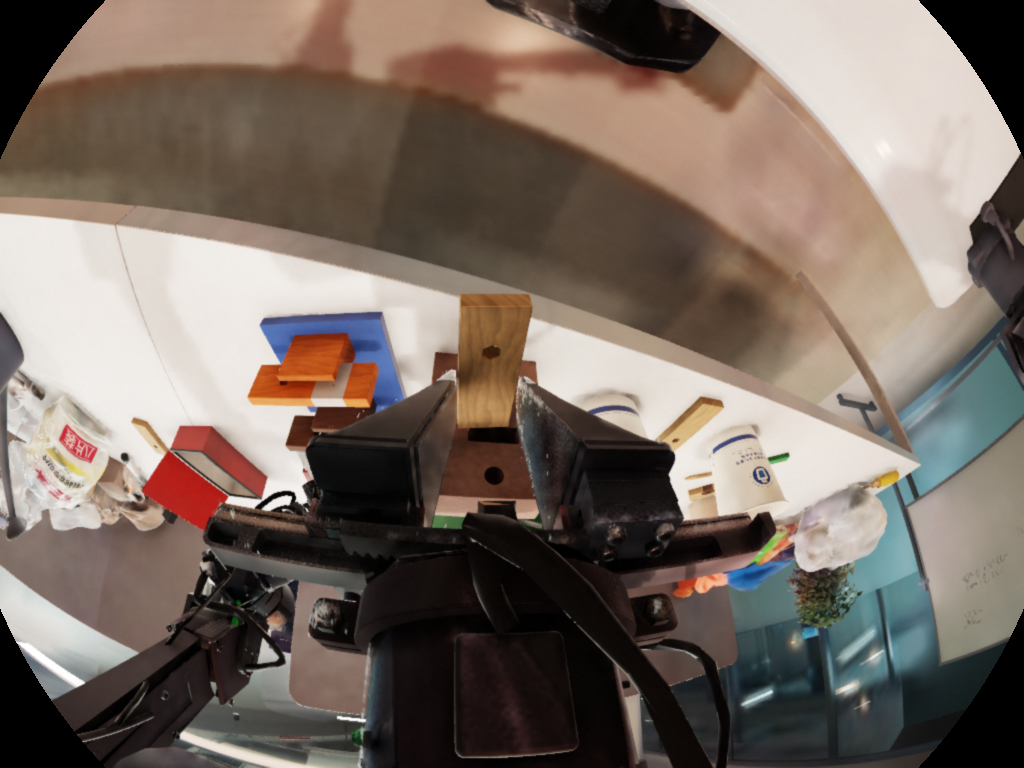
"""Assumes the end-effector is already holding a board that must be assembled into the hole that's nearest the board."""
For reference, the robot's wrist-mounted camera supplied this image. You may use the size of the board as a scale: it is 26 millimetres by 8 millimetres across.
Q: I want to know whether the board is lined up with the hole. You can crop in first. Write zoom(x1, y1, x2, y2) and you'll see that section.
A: zoom(370, 300, 560, 490)
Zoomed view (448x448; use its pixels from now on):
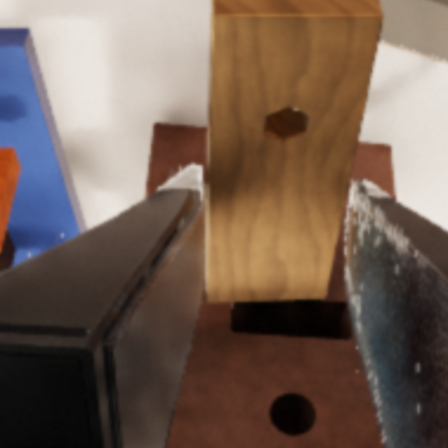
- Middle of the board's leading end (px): (265, 286)
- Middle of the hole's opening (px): (291, 317)
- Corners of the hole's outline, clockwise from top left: (231, 294), (350, 302), (352, 340), (230, 332)
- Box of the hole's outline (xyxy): [230, 294, 352, 340]
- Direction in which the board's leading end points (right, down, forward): [-0.12, 0.62, 0.78]
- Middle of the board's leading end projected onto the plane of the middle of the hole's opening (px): (258, 319)

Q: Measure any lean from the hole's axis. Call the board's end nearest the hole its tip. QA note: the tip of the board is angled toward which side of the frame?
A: Right

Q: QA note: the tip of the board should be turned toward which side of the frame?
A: Left

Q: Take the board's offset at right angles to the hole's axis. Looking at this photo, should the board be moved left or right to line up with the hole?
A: It should be moved right.

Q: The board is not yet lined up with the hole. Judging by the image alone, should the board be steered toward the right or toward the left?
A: Toward the right

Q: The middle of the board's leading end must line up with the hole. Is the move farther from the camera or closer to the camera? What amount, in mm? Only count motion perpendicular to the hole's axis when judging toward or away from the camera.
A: Farther, 2.7 mm

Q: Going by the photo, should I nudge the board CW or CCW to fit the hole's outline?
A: Nudge it 5° CW.

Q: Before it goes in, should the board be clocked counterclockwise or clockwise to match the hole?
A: clockwise
